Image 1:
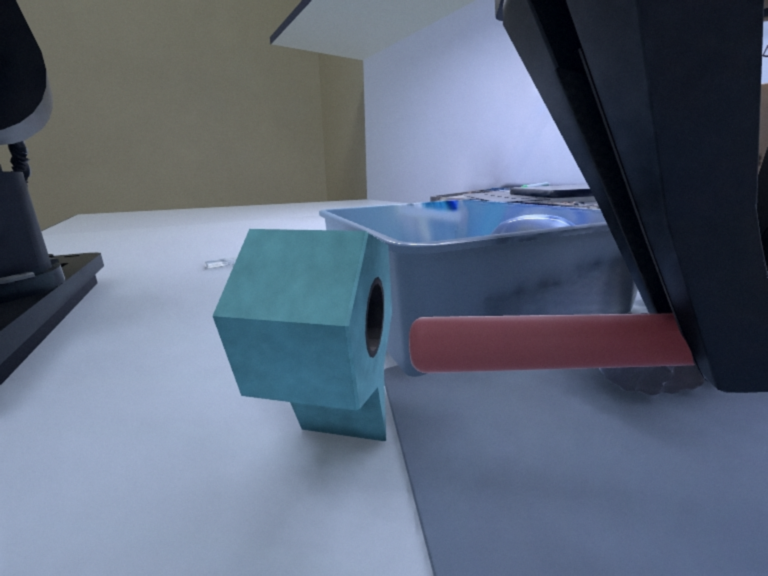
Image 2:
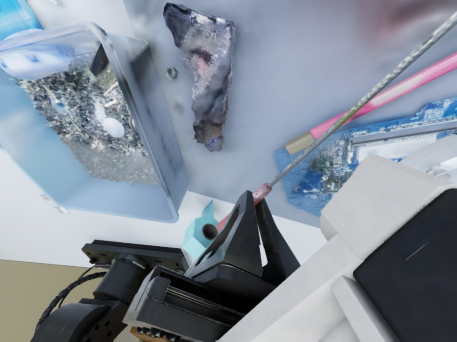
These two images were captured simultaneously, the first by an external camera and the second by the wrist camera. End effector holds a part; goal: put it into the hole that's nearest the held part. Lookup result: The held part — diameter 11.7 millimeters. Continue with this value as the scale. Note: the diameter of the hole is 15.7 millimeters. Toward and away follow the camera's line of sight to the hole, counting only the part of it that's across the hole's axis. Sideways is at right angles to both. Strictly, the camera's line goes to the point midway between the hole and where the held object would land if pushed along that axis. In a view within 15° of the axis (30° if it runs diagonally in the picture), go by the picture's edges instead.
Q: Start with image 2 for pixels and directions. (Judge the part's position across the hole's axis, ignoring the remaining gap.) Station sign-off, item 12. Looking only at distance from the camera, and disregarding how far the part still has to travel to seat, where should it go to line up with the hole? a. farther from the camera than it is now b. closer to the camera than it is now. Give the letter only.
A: b

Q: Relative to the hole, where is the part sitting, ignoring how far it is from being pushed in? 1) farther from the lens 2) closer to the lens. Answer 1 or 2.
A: 1

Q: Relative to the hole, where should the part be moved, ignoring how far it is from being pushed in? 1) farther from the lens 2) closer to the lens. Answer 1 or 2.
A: 2

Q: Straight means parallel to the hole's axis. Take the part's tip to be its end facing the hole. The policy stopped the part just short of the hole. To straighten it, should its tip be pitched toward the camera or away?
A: Its tip should be pitched toward the camera.

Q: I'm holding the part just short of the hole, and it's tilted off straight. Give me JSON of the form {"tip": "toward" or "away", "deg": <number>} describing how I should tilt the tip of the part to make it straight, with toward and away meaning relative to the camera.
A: {"tip": "toward", "deg": 6}

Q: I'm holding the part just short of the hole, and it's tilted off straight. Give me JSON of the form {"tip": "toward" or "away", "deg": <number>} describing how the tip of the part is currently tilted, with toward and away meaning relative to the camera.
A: {"tip": "away", "deg": 6}

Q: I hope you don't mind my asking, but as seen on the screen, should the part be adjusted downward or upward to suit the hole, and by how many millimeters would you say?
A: Upward, 5.0 mm

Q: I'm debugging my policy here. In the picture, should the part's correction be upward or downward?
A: Upward

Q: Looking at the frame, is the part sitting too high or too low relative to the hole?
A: Too low
